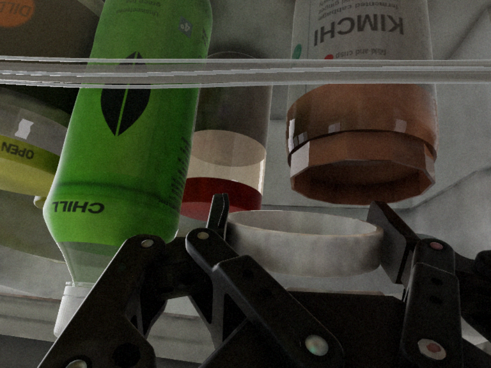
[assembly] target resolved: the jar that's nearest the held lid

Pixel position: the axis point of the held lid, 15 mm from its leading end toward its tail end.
x=297, y=251

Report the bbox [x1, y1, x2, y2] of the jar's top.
[289, 158, 435, 205]

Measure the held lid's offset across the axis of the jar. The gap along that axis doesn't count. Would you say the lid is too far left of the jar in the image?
Yes

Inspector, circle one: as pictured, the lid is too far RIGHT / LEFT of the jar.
Left

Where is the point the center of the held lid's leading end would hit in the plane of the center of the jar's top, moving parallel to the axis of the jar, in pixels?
x=301, y=181

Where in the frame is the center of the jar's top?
x=357, y=186

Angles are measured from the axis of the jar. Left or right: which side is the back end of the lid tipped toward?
Left

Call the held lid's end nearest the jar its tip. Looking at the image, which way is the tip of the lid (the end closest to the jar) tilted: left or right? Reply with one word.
right

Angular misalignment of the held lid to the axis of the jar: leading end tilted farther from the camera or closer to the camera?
closer

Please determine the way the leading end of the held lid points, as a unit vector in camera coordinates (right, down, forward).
[0.05, -1.00, -0.04]

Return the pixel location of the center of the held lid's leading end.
x=299, y=220

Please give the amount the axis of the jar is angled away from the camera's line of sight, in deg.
70.3 degrees
